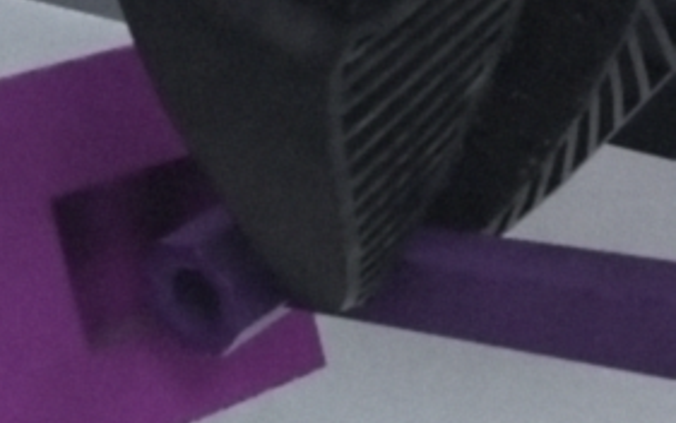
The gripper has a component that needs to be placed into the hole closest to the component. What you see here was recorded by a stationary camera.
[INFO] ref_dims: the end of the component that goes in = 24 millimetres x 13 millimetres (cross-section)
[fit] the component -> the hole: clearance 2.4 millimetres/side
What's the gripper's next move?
Tilt the component's back end 14 degrees toward the top of the picture, pivoting on its leading end. Turn it 11 degrees clockwise, as seen from its back end. Then slide it straight in.
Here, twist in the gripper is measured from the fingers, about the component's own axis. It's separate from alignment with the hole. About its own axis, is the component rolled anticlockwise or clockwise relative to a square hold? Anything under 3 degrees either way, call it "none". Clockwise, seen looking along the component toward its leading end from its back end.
Anticlockwise
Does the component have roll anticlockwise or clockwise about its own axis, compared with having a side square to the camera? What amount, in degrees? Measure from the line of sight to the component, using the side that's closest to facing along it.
Anticlockwise, 32 degrees
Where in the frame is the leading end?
(217, 245)
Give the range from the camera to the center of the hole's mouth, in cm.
24.3 cm
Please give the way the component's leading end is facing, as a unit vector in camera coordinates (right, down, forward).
[-0.63, -0.18, 0.75]
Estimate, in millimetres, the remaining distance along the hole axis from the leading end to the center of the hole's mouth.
8 mm
